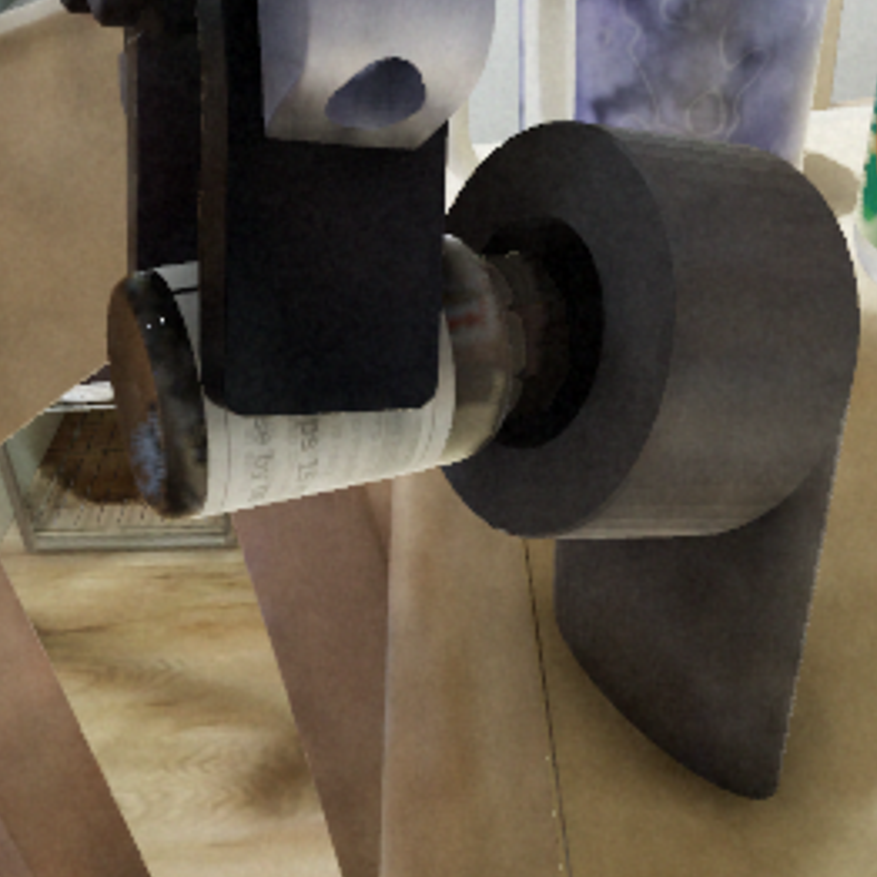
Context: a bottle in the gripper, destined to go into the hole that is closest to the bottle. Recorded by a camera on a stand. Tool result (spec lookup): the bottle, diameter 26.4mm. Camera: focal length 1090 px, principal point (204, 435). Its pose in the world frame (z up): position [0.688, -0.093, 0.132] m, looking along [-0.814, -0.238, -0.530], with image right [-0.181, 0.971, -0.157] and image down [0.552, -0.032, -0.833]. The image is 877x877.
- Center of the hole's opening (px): (522, 332)
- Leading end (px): (522, 331)
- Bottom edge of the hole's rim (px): (512, 448)
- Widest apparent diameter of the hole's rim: 237 px
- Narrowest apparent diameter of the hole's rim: 146 px
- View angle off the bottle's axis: 58°
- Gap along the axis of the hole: 2.4 mm
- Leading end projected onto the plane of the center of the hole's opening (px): (539, 332)
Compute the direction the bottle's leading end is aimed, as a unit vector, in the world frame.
[-0.48, 0.87, -0.14]
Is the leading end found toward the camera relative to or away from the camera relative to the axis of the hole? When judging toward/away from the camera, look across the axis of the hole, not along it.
Toward
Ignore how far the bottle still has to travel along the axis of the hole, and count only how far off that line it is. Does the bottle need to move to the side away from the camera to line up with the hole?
Yes
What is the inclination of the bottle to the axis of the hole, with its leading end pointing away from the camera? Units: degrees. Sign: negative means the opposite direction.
-4
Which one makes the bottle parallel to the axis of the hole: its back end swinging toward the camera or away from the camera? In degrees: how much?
Toward, 4°
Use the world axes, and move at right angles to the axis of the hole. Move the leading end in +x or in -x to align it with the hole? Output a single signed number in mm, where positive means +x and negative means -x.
-2.3
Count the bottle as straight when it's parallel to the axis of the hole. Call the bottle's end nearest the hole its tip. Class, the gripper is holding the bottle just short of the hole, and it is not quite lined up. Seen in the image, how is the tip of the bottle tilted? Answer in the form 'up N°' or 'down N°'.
up 12°
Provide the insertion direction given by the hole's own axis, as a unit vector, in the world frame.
[-0.45, 0.82, -0.34]
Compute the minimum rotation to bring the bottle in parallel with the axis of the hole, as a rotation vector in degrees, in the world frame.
[-11, -6, 0]
